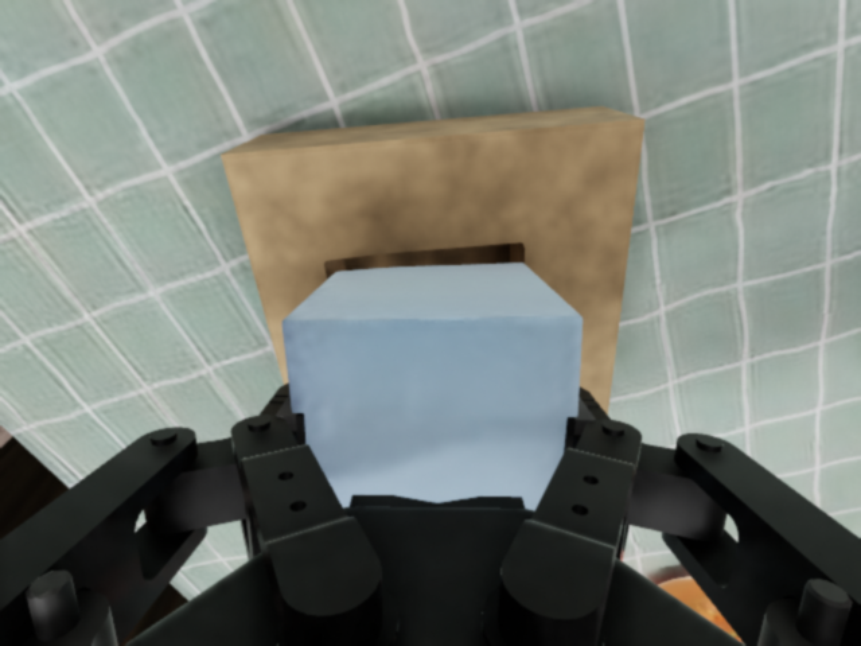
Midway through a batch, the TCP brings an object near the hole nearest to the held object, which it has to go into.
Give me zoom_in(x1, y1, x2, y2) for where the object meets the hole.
zoom_in(280, 100, 700, 520)
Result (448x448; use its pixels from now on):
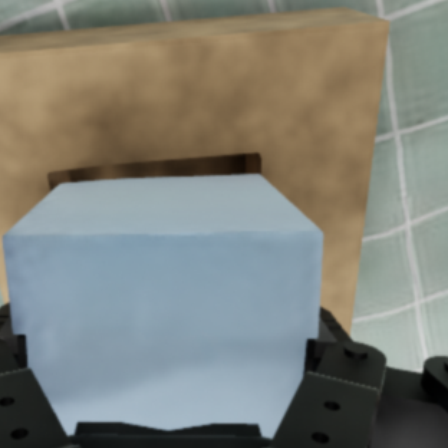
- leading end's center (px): (162, 276)
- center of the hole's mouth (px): (162, 256)
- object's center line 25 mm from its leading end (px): (163, 303)
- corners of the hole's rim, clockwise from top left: (46, 168), (261, 152), (258, 329), (79, 340)
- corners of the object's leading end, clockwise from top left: (58, 179), (260, 173), (256, 363), (74, 368)
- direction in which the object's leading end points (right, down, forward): [0.00, -0.27, 0.96]
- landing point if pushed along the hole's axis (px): (162, 257)
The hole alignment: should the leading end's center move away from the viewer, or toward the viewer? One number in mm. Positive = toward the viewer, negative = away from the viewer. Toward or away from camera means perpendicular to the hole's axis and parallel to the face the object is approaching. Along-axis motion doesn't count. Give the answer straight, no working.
0.3
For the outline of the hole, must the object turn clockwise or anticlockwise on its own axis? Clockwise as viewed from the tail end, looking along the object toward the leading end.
anticlockwise
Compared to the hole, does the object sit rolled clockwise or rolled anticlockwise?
clockwise
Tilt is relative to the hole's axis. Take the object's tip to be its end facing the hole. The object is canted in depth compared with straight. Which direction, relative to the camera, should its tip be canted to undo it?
Toward the camera
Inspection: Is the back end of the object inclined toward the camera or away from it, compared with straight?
The back end is inclined 14° toward the camera.
